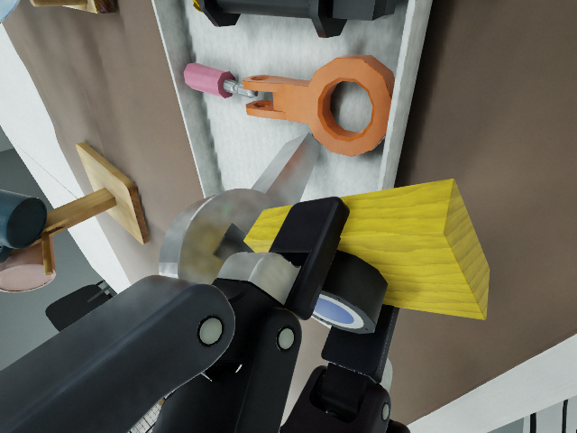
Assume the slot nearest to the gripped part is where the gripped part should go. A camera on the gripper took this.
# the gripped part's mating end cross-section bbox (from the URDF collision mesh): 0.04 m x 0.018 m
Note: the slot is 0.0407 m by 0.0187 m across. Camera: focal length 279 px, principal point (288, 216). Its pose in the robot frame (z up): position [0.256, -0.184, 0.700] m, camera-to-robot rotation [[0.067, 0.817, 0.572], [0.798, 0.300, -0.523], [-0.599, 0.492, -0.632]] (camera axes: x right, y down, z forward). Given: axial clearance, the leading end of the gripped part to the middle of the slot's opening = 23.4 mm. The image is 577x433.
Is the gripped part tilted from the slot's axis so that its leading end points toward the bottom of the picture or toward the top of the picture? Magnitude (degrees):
up, 2°

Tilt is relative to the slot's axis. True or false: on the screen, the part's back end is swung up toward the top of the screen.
False

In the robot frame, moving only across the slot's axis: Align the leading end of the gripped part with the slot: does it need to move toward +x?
yes

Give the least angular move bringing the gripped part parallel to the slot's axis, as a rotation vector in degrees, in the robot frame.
[1, 0, 2]

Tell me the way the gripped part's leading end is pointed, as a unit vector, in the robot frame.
[0.43, -0.90, 0.01]

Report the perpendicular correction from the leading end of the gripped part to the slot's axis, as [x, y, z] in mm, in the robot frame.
[2.5, 1.3, 2.1]

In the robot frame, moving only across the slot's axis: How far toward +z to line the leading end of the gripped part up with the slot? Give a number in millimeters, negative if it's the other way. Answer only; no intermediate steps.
2.1

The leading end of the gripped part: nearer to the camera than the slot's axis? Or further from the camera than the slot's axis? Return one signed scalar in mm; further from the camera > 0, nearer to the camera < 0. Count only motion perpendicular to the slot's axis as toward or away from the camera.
0.2

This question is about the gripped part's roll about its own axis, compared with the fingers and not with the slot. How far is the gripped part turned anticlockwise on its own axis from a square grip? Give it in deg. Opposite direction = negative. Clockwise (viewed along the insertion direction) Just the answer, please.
-1

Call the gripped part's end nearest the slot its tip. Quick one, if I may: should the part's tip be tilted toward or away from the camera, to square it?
Away

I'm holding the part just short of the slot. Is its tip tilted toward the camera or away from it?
Toward the camera.

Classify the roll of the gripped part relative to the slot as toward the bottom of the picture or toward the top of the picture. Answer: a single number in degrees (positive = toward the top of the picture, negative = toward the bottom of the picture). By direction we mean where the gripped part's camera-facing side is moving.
3

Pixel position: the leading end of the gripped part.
(280, 252)

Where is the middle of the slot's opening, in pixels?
(251, 260)

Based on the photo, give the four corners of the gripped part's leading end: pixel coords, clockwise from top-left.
(263, 209), (311, 261), (296, 292), (242, 240)

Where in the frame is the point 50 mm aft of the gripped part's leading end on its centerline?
(381, 253)

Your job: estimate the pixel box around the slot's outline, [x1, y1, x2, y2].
[212, 222, 283, 295]

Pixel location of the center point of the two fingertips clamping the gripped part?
(353, 242)

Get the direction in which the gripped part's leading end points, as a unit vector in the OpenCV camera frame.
[-0.70, 0.09, 0.71]

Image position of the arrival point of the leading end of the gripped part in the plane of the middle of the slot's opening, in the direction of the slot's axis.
(251, 253)

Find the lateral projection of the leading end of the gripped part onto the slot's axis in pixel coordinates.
(280, 260)
